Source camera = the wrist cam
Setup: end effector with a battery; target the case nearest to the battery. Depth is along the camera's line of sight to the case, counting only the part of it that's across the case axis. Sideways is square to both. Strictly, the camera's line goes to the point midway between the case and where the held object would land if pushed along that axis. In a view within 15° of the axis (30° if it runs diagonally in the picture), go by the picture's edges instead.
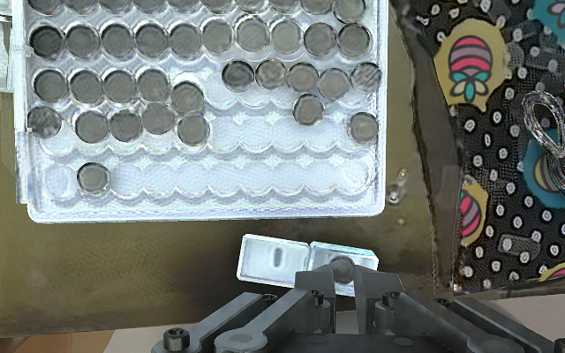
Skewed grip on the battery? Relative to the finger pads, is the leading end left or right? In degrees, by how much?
Unclear from this view: probably between 19.0 degrees left and 11.0 degrees right. I'd look again from closer, or from another side.
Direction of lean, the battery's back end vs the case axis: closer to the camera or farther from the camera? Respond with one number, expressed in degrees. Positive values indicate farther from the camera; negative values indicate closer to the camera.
-8.0
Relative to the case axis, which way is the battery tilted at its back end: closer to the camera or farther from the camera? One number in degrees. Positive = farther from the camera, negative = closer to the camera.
-8.0
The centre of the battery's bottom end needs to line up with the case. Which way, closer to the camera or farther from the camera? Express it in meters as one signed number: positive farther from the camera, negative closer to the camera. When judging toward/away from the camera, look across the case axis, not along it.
0.0022
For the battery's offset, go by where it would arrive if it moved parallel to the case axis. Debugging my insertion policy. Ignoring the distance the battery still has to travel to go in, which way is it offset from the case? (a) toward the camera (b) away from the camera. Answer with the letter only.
a
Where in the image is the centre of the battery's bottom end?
[341, 269]
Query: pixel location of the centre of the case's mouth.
[341, 272]
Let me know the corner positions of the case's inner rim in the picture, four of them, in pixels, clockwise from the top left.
[315, 249], [375, 259], [368, 295], [308, 286]
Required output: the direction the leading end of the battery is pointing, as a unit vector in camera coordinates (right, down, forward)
[0.05, -0.05, 1.00]
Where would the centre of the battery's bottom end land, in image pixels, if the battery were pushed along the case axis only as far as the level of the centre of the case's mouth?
[340, 267]
